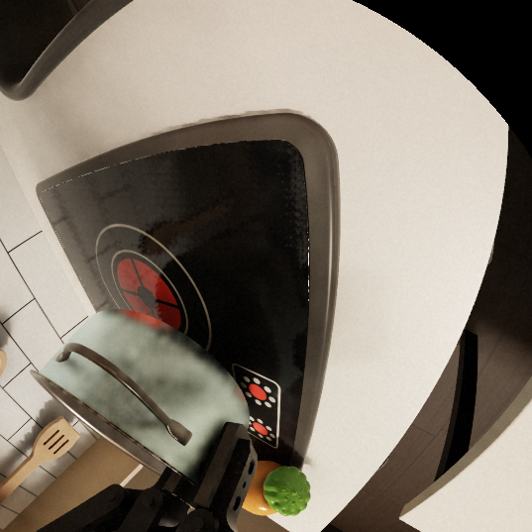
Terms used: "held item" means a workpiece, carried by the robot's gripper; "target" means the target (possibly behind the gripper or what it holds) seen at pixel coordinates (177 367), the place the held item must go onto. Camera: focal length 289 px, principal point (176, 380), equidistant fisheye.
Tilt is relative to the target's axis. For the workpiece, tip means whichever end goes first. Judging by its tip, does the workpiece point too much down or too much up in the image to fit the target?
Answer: up
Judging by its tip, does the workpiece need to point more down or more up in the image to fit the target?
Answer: down
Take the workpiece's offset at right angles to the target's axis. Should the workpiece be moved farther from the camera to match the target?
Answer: Yes
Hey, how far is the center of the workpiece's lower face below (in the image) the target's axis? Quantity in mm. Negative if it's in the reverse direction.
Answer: -1.6
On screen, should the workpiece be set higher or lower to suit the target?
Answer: lower
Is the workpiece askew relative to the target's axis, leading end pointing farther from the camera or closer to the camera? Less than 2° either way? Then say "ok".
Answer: ok
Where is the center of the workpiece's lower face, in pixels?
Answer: (170, 371)
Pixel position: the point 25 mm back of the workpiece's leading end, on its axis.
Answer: (146, 405)
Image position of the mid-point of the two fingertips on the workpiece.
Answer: (224, 444)
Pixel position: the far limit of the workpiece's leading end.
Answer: (153, 388)
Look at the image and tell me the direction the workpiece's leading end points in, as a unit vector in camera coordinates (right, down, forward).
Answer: [0.54, -0.77, 0.34]
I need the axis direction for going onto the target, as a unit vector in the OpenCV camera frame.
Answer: [0.67, -0.66, 0.34]
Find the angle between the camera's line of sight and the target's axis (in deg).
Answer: 68
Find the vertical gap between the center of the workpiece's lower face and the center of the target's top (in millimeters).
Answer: 14.1
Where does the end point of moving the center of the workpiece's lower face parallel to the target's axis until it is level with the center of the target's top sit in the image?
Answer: (186, 355)
